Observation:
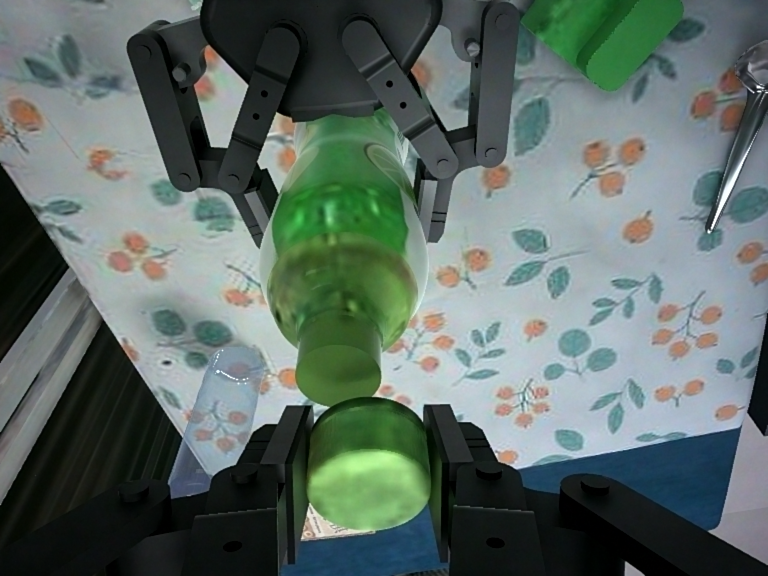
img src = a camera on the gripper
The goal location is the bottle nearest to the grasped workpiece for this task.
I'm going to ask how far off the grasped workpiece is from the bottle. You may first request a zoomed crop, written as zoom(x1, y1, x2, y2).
zoom(260, 310, 480, 530)
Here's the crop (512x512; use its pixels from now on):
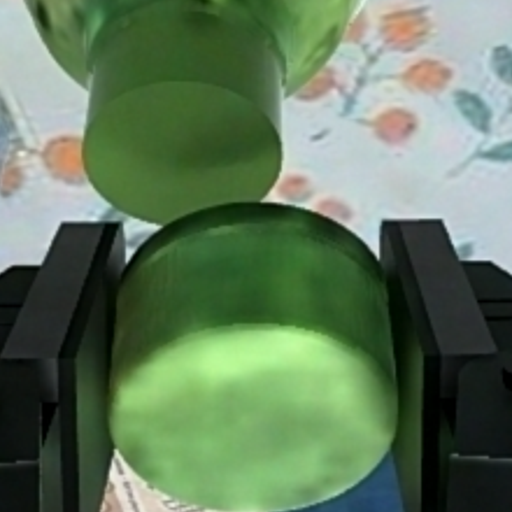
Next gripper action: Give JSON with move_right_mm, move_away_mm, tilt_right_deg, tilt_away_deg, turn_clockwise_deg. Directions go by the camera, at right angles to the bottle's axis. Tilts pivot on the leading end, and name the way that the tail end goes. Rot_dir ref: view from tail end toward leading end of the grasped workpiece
{"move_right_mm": -8.9, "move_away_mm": 0.3, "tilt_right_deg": 0, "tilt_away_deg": 4, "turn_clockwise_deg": 0}
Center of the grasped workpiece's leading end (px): (253, 302)
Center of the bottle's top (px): (182, 157)
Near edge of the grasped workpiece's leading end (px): (259, 199)
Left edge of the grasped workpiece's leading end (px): (116, 299)
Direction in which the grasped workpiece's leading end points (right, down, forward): [-0.02, -0.52, 0.85]
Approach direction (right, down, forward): [-0.02, -0.58, 0.82]
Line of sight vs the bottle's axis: 44°
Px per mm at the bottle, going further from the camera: 5.8
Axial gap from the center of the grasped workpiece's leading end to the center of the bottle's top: 0.023 m
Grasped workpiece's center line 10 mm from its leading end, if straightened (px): (253, 377)
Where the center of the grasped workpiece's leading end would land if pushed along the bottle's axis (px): (253, 158)
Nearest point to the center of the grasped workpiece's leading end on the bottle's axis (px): (173, 302)
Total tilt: 4°
